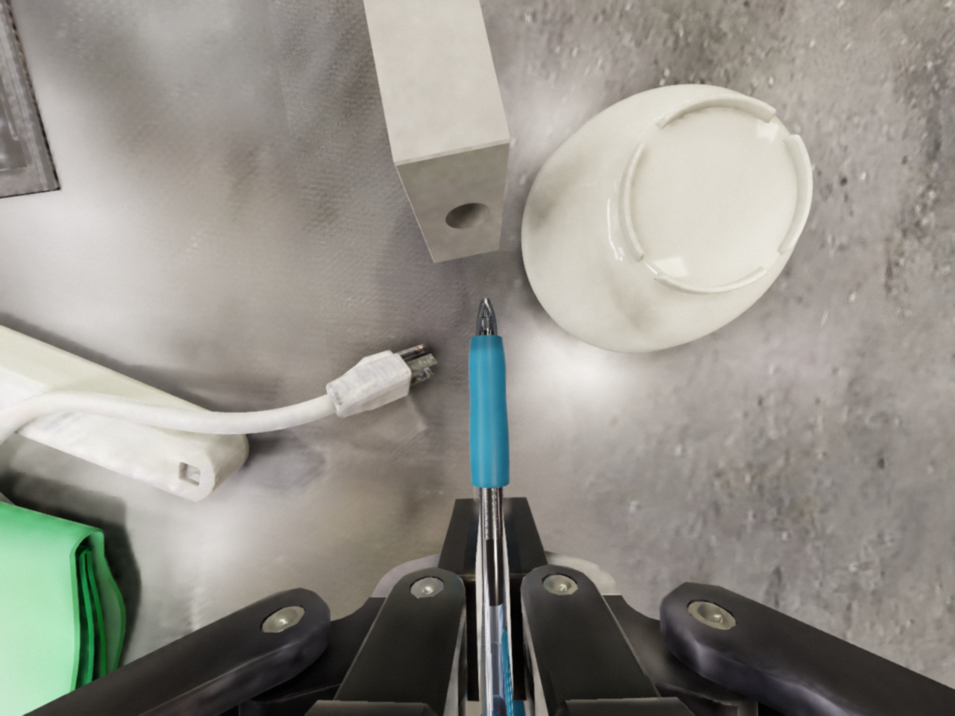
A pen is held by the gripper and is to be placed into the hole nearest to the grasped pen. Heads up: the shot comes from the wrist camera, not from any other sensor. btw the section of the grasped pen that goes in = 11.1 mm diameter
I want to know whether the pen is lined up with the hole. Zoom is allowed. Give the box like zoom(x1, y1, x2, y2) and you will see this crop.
zoom(320, 130, 640, 450)
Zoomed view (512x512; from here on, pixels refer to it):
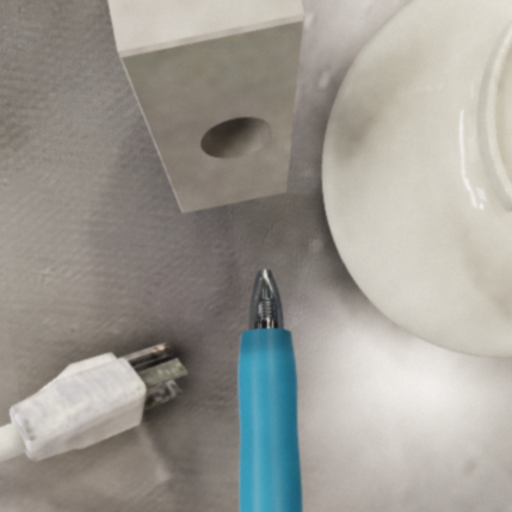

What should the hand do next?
Tilt the pen's tail end 10° to the right and 4° further from the camera, pivoting on its leading end. Move the pen 3 mm further from the camera. Then push it straight in.

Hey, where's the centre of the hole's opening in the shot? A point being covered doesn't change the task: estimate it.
[236, 139]

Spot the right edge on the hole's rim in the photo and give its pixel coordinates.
[272, 130]

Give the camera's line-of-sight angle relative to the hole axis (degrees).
61

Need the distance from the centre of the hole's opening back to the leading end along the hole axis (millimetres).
29

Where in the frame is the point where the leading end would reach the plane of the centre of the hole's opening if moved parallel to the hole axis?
[235, 131]
